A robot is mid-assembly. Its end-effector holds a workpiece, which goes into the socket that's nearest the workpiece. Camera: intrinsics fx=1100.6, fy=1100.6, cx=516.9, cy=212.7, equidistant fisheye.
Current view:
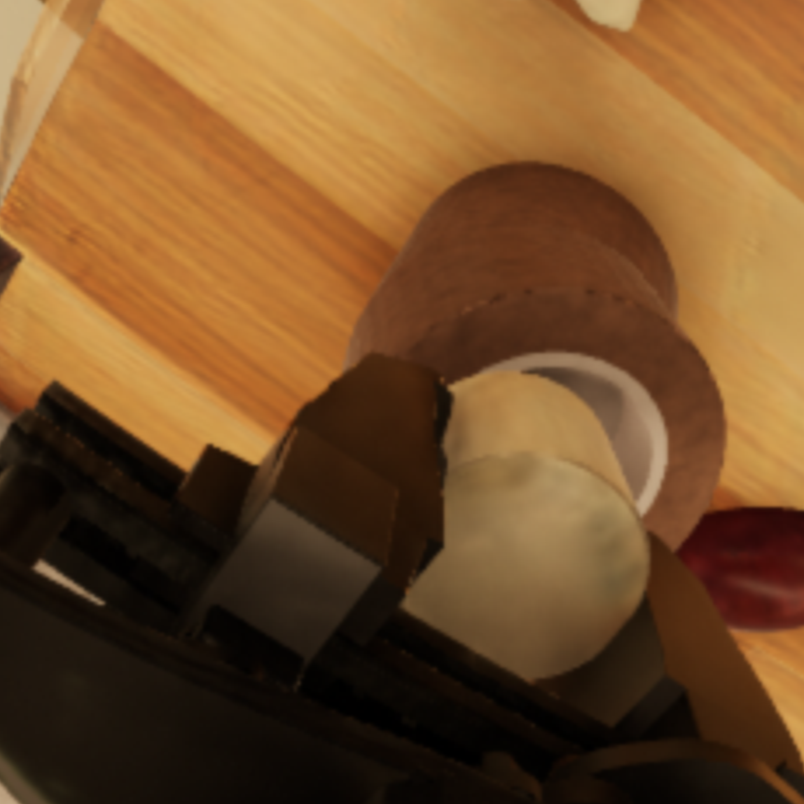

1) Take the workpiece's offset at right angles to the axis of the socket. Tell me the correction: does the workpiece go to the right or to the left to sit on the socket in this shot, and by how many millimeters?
To the right, 5.4 millimeters
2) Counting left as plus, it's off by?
5.4 mm
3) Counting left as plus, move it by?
-5.4 mm
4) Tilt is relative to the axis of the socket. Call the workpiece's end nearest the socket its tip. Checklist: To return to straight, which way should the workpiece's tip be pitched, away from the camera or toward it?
The tip should be pitched 11° toward the camera.
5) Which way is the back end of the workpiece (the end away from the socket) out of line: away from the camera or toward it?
Toward it
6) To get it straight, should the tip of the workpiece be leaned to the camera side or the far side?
Lean it 11° to the camera side.
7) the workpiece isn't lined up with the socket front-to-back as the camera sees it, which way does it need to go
back, away from the camera
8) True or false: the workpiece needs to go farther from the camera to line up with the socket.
True
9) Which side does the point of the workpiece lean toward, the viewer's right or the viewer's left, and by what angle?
The viewer's right, 3°
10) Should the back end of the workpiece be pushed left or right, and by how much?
Right, 3°
